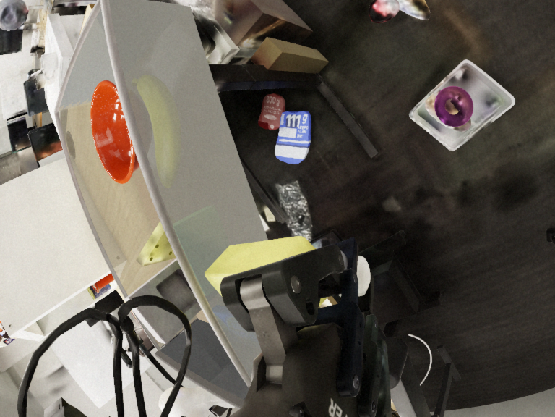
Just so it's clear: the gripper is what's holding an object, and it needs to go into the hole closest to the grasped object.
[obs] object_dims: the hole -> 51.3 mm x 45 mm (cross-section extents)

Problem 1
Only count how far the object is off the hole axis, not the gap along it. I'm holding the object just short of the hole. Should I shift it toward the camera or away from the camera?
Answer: I should shift it toward the camera.
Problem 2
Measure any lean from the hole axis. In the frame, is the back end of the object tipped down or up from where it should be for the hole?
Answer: down
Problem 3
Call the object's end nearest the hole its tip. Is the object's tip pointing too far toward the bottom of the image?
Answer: No
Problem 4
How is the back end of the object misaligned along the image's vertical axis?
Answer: Tilted down
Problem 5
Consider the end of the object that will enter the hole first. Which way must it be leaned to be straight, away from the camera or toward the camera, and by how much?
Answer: Away from the camera, 2°
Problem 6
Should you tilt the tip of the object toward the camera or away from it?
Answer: away
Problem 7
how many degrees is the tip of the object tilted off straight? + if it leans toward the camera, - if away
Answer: +2°
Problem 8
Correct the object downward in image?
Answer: Yes
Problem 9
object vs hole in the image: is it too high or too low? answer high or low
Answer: high
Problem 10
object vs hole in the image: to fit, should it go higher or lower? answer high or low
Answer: low
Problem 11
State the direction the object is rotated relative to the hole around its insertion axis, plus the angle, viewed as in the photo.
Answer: counterclockwise, 7°
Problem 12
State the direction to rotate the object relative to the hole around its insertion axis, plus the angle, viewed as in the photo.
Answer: clockwise, 7°
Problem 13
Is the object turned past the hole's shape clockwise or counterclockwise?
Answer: counterclockwise
